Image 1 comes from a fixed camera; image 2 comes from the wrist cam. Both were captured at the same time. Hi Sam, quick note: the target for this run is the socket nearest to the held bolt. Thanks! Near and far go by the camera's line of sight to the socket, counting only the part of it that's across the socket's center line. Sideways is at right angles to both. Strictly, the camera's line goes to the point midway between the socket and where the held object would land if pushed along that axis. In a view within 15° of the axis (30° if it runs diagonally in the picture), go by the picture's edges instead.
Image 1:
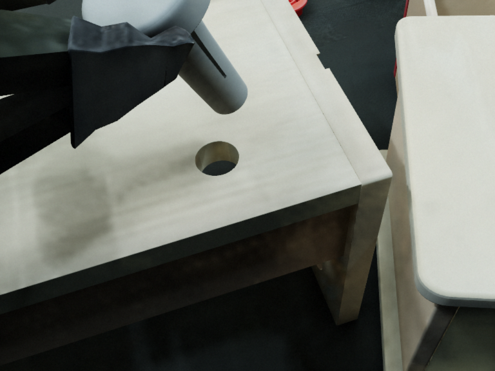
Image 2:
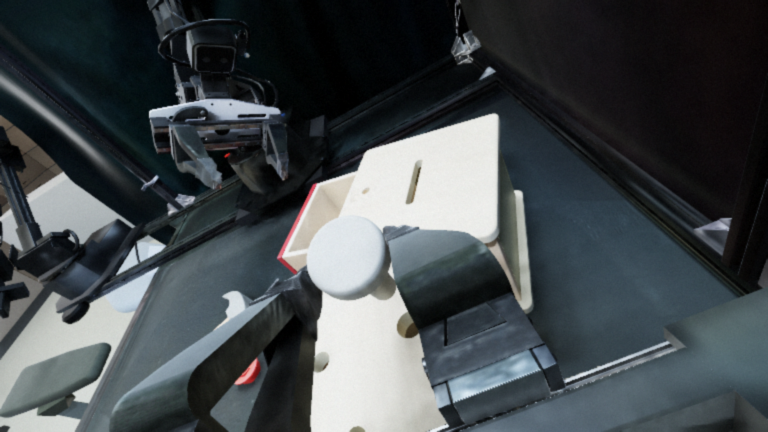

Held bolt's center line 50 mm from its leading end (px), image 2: (348, 256)
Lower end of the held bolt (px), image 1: (229, 96)
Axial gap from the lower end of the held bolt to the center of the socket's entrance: 26.9 mm
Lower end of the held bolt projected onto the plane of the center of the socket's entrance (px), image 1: (237, 148)

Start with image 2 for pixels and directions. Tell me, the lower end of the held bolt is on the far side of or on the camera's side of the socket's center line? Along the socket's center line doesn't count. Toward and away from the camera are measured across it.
Far side

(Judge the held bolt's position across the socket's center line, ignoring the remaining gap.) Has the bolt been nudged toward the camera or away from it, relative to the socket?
Away from it

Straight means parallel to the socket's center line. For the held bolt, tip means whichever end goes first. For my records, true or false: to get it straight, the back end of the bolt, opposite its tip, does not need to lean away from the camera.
False
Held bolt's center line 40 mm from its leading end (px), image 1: (166, 21)
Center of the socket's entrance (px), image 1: (217, 158)
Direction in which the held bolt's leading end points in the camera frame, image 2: [0.29, 0.43, 0.86]
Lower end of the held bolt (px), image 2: (384, 287)
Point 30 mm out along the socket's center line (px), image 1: (204, 99)
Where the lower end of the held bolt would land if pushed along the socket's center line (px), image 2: (405, 312)
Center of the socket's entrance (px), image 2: (410, 324)
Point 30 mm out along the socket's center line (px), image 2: (386, 296)

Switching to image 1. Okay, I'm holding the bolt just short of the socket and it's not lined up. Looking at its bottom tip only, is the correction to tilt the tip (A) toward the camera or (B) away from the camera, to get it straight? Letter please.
A

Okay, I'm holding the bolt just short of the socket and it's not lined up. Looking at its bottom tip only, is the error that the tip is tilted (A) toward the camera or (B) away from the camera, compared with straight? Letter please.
B
